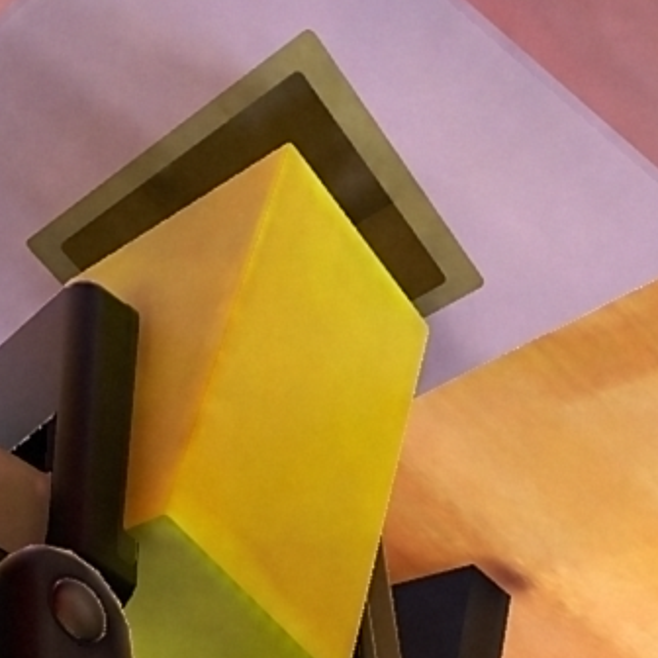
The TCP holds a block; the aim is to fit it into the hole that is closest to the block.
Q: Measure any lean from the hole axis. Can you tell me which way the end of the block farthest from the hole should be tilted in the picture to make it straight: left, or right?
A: Right
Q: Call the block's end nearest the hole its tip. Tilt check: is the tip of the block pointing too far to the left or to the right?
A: right
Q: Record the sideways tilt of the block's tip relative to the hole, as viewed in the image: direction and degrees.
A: Right, 1.9°
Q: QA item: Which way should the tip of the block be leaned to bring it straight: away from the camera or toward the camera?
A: The tip should be leaned 3.6° away from the camera.
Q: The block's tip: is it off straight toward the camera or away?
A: Toward, by 3.6°.
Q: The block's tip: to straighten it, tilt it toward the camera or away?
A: Away, by 3.6°.
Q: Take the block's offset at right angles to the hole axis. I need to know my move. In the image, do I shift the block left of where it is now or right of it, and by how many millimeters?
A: Left of it, 0.7 mm
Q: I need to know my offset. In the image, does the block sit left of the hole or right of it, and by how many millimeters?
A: Right of it, 0.7 mm
